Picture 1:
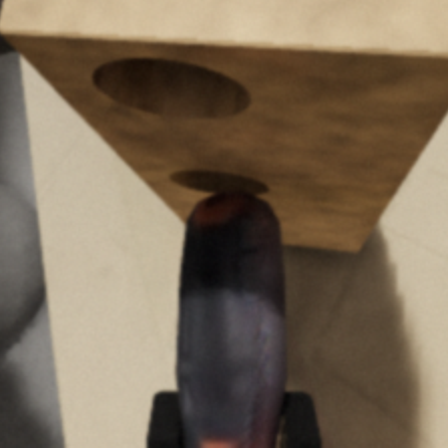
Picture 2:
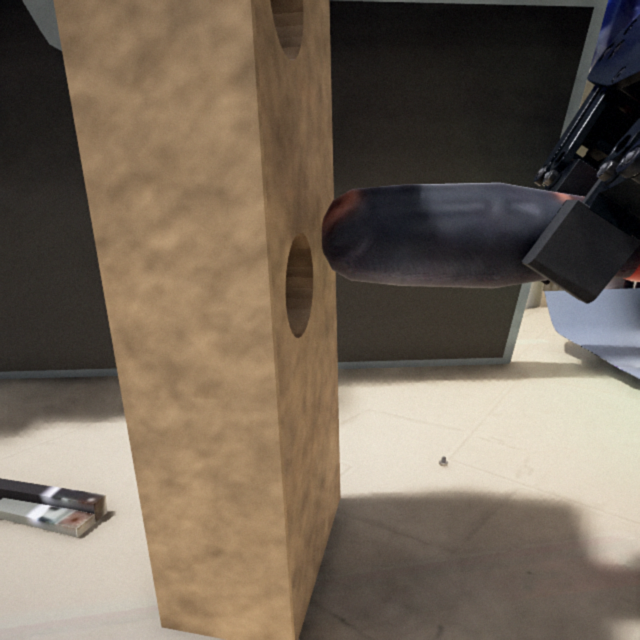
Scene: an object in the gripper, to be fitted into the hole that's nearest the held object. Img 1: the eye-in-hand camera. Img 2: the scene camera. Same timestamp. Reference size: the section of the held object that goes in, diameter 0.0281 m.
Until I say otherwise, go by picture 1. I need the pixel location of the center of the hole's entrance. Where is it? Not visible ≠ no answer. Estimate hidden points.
(218, 183)
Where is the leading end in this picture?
(232, 192)
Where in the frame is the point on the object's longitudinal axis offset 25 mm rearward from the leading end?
(232, 285)
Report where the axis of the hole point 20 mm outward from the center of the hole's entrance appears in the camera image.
(210, 250)
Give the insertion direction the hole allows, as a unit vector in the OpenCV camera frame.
[0.13, -0.96, 0.26]
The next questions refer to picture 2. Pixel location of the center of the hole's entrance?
(300, 285)
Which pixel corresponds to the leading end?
(322, 235)
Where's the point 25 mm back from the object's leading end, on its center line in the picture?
(411, 235)
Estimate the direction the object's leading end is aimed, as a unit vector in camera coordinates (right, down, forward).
[-0.99, -0.02, 0.10]
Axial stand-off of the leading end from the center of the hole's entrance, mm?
5.2 mm
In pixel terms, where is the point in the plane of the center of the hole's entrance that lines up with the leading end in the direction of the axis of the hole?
(304, 235)
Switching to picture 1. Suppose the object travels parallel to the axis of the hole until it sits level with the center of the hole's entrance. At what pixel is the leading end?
(234, 174)
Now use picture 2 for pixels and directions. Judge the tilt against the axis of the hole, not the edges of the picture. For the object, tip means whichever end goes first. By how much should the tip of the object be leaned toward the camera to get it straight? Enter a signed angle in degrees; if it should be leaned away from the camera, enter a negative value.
-7°
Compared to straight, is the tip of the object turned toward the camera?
Yes
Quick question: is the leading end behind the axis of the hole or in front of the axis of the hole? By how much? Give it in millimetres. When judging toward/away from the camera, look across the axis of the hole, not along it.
2.8 mm behind
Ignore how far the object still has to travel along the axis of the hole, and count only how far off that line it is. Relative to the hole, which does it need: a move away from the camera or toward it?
toward
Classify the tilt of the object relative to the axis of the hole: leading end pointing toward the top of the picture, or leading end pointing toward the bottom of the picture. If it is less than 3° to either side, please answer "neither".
neither
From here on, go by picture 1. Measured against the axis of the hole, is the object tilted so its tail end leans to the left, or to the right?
Right
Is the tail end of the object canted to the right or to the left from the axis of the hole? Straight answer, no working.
Right
